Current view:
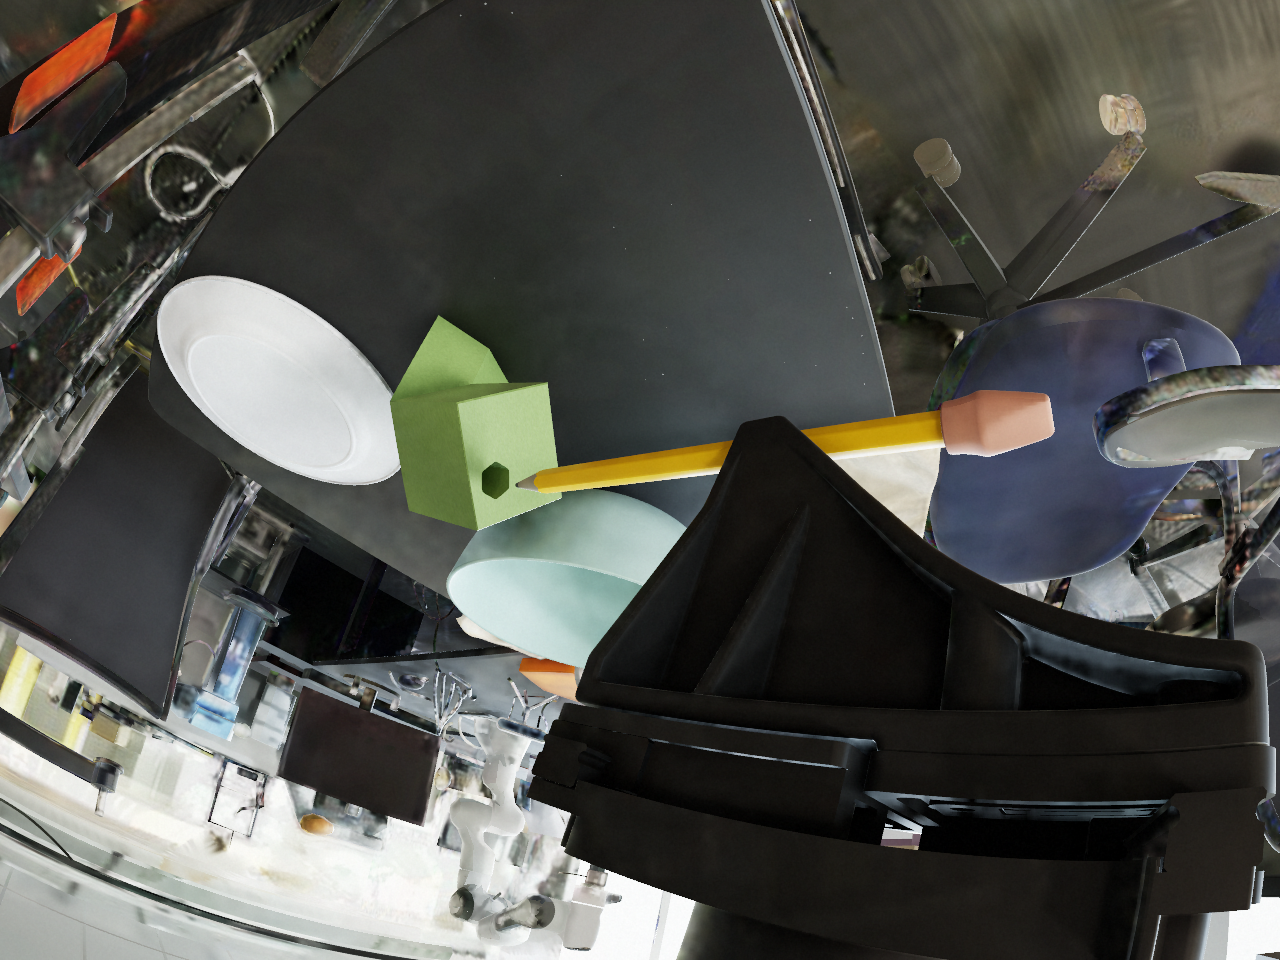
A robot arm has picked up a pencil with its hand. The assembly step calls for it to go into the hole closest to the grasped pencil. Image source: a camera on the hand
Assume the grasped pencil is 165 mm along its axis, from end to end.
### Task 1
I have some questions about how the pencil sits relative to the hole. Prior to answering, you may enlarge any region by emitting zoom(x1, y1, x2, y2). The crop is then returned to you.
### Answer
zoom(450, 410, 570, 530)
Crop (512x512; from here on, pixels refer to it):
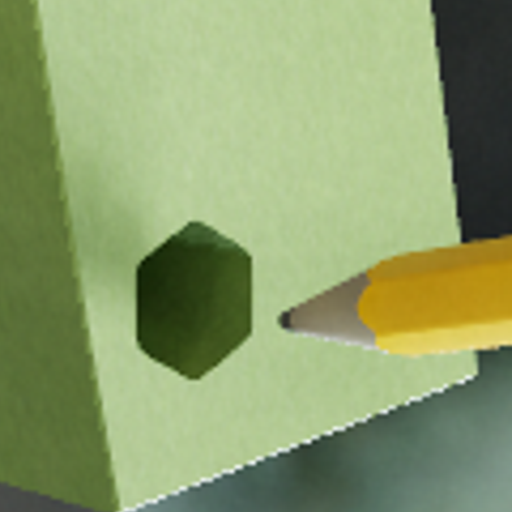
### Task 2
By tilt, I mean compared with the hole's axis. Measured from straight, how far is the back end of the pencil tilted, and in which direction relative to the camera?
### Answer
3°, toward the camera
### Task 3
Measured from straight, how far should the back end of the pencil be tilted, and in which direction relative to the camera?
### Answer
3°, away from the camera
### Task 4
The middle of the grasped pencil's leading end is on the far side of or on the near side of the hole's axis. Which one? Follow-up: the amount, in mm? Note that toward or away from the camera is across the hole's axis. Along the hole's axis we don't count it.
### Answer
1.7 mm to the near side
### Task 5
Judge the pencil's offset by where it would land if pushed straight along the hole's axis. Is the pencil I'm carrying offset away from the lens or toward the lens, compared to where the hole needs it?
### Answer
It's offset toward the lens.
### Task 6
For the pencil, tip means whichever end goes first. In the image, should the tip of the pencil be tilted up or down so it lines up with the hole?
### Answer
up
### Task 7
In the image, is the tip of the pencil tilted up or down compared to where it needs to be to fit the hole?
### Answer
down
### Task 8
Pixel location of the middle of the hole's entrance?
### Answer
(195, 300)
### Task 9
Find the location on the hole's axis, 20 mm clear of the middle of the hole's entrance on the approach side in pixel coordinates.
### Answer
(343, 327)
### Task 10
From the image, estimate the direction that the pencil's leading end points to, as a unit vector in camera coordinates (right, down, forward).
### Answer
[-0.75, 0.09, 0.65]
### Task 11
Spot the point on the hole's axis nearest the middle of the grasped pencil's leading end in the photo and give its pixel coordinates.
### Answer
(301, 319)
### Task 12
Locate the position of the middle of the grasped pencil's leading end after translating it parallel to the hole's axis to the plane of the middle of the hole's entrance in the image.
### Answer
(178, 302)
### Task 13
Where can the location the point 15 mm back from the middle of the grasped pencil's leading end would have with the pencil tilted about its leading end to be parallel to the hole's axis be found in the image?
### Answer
(404, 343)
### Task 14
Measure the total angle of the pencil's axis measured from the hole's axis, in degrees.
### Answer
11
